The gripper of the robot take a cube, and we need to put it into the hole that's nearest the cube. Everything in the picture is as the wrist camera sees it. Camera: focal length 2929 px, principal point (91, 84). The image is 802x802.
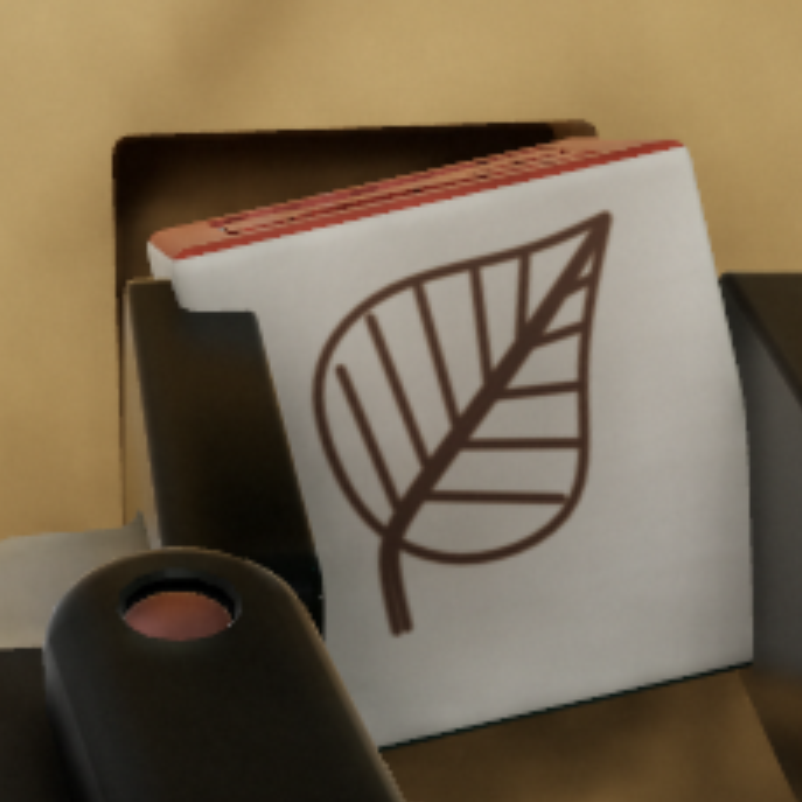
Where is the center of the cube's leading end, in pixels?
(413, 405)
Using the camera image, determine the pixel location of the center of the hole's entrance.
(362, 371)
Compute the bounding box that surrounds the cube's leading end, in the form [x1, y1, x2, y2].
[141, 134, 684, 678]
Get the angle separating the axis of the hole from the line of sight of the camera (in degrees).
7°
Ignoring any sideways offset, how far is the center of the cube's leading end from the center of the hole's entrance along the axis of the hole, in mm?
Hard to tell from nearly end-on: about 0 to 15 mm. A look from the side would settle it.
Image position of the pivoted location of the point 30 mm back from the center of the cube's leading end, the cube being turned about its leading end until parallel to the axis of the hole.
(474, 454)
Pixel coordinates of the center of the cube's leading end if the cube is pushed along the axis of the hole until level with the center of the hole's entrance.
(404, 398)
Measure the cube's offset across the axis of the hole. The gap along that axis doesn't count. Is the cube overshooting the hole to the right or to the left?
right
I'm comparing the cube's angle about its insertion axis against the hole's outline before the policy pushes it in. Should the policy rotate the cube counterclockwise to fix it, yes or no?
No.
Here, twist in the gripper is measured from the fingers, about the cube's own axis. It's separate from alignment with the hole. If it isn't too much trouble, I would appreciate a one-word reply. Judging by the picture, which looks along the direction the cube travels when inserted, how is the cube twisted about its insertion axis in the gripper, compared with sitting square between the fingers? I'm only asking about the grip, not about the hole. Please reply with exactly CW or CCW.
CCW
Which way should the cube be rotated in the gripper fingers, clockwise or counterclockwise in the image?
Clockwise
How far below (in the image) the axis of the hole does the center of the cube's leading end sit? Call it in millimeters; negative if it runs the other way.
1.9
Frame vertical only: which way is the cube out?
Toward the bottom
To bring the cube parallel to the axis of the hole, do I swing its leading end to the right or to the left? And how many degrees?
Right, 1°
